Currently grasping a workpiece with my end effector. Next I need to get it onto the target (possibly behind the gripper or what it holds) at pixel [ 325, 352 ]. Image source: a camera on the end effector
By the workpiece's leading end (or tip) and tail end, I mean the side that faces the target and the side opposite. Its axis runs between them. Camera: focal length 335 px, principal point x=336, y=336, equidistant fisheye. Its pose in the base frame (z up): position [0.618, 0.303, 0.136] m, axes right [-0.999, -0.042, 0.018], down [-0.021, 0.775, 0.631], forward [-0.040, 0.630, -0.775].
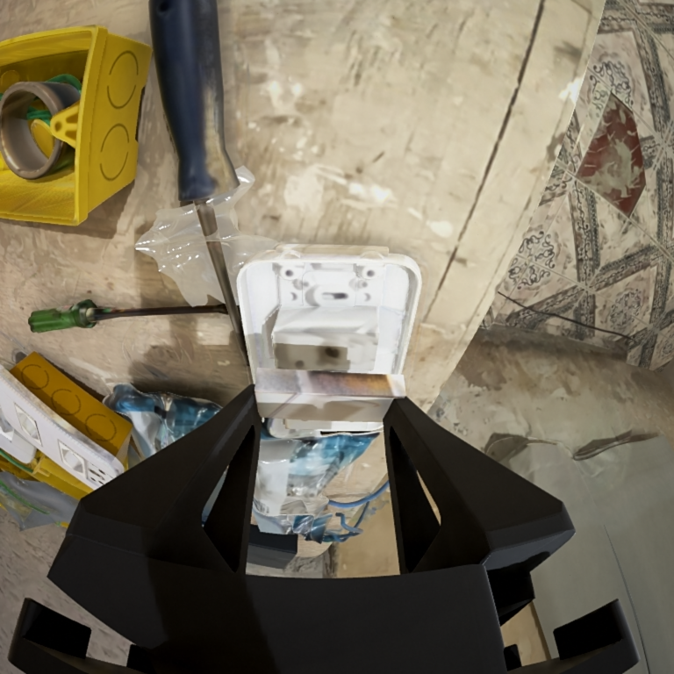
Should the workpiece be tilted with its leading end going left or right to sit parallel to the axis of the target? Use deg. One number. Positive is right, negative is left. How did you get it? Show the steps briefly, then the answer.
Leading end at x=326, y=391
10 mm back along its center line: x=326, y=418
If it were straight, that would be at x=325, y=414
The difference has a component of 0.4 px right
At about 3.09 px/mm, that's 0.4 / 3.09 = 0.1 mm
Its tail end leans asin(0.1 / 10) = 1° that way, so its leading end points left
So: 1

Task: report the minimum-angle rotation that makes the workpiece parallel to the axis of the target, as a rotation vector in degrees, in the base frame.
[15, 1, 0]

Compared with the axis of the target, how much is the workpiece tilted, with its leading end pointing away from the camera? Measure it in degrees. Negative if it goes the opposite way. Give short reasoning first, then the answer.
If it were straight, the workpiece would be seen about 48° from end-on
It's seen about 64° from end-on
Its tail end leans 64 - 48 = 16° away from the camera, so its leading end points towards the camera
So: -16

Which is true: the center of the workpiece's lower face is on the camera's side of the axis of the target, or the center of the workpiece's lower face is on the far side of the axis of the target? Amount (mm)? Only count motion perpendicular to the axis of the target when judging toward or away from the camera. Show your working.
Leading end at x=326, y=391, target at x=325, y=352
Gap along the axis ≈ 33.6 mm
Pushed straight on, it lands at x=326, y=330
Its miss has a component of 21.7 px towards the camera
Scale that way ≈ 1.79 px/mm
Offset = 21.7 / 1.79 = 12.1 mm
So: Camera's side, 12.1 mm

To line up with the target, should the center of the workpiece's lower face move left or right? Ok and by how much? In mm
Left, 0.6 mm

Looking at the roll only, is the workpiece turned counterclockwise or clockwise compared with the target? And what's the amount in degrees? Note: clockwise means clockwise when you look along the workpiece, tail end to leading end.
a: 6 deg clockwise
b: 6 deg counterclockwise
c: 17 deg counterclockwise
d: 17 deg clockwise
a

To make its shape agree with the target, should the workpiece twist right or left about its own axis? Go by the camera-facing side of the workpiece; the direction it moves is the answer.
Left

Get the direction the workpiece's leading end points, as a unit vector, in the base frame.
[0.02, -0.26, -0.97]

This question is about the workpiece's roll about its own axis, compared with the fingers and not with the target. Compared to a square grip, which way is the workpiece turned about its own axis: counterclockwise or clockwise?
Clockwise

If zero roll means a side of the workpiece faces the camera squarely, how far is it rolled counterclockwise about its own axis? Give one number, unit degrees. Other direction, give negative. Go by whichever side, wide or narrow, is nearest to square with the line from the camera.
-7

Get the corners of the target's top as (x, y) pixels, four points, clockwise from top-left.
x=270, y=330, x=380, y=332, x=374, y=371, x=274, y=369

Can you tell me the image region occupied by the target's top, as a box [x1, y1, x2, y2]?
[270, 330, 380, 371]

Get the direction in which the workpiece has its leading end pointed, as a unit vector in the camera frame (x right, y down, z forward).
[-0.02, -0.81, 0.58]
